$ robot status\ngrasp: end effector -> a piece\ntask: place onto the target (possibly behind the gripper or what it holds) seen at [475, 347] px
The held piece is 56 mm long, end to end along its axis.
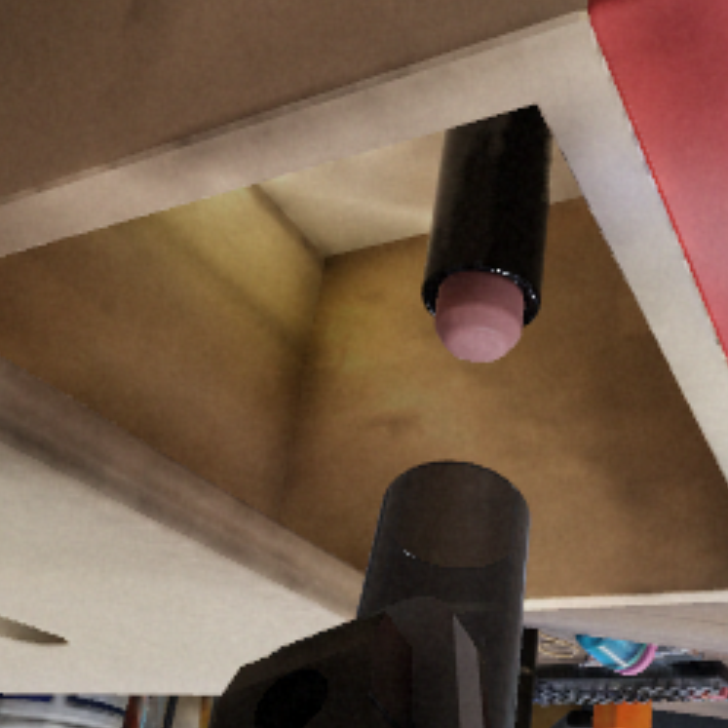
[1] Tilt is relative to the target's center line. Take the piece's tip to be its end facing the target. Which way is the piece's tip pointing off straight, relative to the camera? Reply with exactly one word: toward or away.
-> away

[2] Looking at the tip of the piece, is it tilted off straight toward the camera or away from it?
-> Away
